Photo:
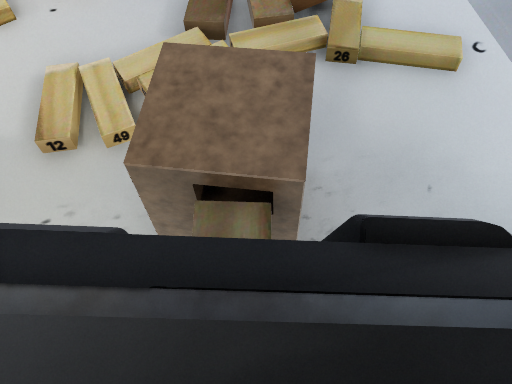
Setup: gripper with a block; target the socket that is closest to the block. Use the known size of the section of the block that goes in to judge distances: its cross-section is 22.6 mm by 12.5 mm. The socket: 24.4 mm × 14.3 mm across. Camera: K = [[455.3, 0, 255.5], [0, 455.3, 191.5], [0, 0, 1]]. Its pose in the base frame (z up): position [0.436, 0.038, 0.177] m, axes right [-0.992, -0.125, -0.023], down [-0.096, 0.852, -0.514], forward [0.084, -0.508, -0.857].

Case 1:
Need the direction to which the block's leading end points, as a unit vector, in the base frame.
[0.11, -0.99, 0.07]
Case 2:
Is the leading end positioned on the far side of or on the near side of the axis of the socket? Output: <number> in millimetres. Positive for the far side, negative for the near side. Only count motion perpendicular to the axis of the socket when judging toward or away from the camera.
-0.1
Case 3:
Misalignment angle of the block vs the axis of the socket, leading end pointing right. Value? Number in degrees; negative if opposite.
-7
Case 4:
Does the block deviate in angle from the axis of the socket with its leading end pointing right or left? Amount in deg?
7 degrees left
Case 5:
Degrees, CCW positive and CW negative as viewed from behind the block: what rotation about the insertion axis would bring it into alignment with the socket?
4°
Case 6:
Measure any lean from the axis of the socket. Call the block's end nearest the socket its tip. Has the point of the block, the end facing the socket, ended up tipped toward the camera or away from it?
Toward the camera
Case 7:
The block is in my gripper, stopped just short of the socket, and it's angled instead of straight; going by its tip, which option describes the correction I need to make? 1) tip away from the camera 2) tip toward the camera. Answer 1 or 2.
1
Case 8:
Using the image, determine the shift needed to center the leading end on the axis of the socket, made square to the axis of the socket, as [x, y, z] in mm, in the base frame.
[0.3, 0.0, -0.1]
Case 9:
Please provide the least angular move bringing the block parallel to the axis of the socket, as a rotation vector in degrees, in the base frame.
[4, 0, -6]
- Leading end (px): (233, 209)
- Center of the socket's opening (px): (234, 199)
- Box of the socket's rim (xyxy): [192, 183, 273, 214]
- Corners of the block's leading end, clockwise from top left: (194, 199), (272, 202), (268, 219), (197, 216)
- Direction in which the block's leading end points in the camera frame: [0.01, -0.89, 0.45]
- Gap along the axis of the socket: 3.5 mm
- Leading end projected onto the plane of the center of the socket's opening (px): (235, 199)
